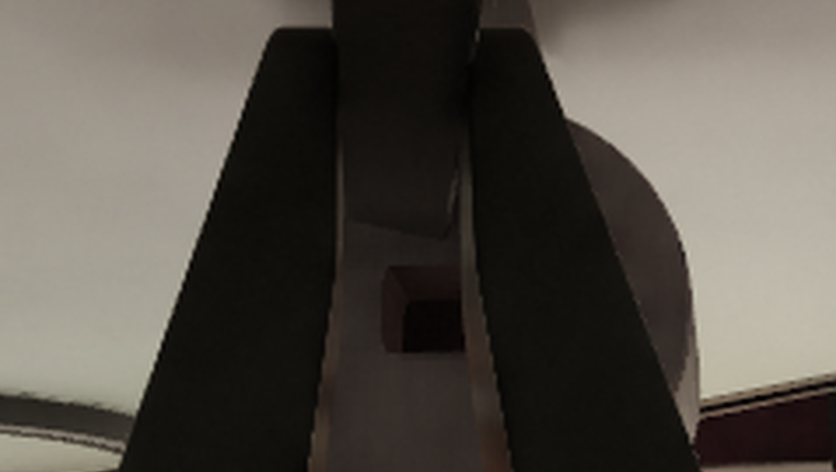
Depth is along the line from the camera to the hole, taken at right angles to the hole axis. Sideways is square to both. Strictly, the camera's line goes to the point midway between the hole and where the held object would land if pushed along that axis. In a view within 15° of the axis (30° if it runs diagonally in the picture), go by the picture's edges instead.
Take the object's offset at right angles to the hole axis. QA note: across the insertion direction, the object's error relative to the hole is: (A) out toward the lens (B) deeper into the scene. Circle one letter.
B
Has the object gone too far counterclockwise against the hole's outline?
No
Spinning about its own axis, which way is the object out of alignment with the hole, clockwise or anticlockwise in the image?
It's out clockwise.
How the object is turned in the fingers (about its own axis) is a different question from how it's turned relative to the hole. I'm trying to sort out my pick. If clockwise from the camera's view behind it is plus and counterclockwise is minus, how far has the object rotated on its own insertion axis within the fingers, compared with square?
13°
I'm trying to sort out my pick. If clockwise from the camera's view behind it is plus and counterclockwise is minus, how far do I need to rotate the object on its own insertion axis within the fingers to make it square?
-13°
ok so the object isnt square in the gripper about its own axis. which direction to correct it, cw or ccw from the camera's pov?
ccw
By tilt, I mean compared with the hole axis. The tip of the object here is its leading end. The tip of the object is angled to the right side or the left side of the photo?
It is angled to the left side.
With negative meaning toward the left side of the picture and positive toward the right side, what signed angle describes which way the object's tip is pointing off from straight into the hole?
-7°
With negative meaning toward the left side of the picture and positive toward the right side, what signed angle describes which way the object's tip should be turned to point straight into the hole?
+7°
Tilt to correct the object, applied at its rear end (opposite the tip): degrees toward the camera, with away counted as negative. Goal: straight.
-7°
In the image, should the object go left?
No
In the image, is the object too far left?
Yes
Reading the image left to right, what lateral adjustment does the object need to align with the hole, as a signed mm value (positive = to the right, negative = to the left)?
+1.8 mm
